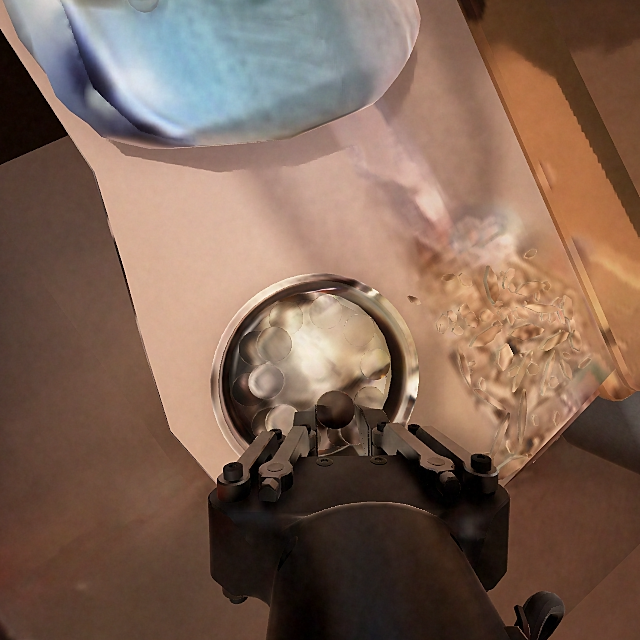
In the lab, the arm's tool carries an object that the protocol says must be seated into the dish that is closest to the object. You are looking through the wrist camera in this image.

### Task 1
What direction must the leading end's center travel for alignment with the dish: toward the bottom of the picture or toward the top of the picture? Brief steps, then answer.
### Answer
Leading end at [335, 409], dish at [321, 380]
Gap along the axis ≈ 26.3 mm
Pushed straight in, it lands at [324, 398]
Its miss has a component of 17.6 px toward the bottom of the picture
Scale that way ≈ 1.42 px/mm
Offset = 17.6 / 1.42 = 12.4 mm
Answer: Up
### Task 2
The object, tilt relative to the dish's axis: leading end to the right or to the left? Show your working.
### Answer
Leading end at [335, 409]
10 mm back along its center line: [336, 414]
If it were straight, that would be at [339, 414]
The difference has a component of 3.4 px to the left
At about 1.6 px/mm, that's 3.4 / 1.6 = 2.1 mm
Its rear end leans asin(2.1 / 10) = 12° that way, so its leading end points to the right
Answer: Right
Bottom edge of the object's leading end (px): [335, 428]
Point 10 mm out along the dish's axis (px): [325, 384]
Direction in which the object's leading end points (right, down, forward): [-0.02, -0.10, 0.99]
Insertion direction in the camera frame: [-0.23, -0.05, 0.97]
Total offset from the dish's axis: 12.6 mm
